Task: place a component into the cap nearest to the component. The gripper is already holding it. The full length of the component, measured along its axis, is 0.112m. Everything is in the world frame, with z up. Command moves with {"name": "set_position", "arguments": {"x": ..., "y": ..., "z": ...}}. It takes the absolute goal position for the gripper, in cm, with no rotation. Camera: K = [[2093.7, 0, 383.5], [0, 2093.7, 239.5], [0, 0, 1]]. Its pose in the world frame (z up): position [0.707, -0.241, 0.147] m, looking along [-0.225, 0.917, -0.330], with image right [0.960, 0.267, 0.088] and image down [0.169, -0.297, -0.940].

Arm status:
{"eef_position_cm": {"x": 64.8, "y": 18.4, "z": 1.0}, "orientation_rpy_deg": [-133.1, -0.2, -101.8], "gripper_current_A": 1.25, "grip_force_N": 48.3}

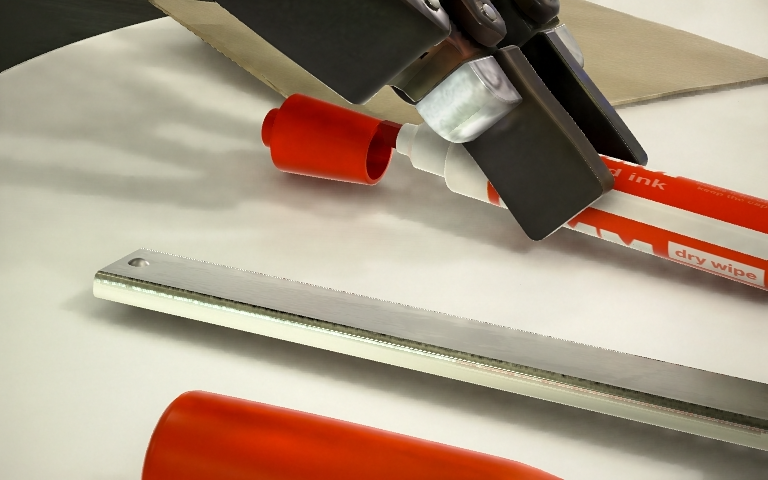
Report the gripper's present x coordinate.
64.8 cm
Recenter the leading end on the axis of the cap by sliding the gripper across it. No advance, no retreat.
{"name": "set_position", "arguments": {"x": 64.8, "y": 18.5, "z": 0.4}}
